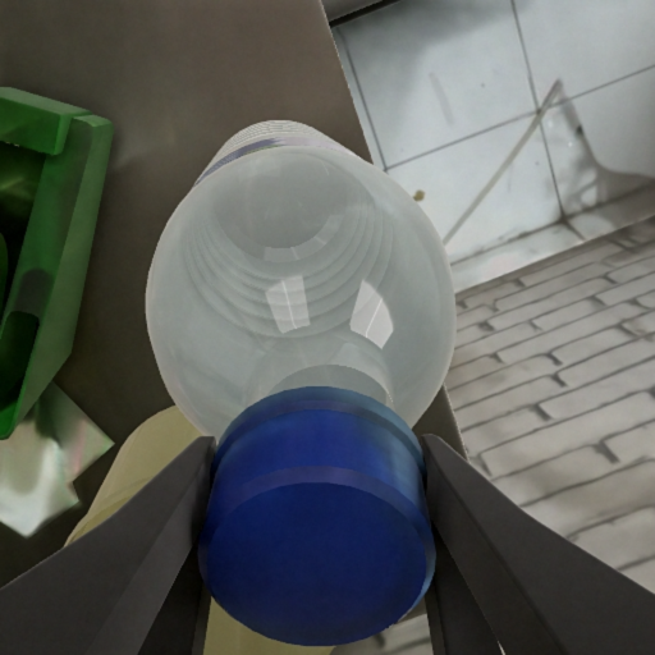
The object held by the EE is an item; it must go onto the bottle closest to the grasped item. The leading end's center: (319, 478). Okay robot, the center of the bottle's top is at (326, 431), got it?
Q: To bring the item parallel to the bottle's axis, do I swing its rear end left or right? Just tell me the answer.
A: right

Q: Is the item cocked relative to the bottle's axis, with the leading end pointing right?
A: yes

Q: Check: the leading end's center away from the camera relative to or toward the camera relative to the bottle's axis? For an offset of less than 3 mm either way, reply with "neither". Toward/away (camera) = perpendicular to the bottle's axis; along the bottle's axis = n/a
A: neither

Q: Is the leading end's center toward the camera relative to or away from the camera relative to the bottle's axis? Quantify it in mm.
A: 2 mm away

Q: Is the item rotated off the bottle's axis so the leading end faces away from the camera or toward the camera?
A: toward

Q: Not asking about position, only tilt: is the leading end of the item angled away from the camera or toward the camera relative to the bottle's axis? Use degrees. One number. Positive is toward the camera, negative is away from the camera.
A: 5.4
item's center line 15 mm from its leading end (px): (317, 544)
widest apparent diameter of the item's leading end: 213 px
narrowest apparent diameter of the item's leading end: 171 px
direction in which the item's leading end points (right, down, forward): [0.01, -0.43, 0.90]
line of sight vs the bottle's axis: 28.5 deg
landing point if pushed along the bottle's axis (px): (314, 445)
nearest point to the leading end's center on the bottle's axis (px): (332, 463)
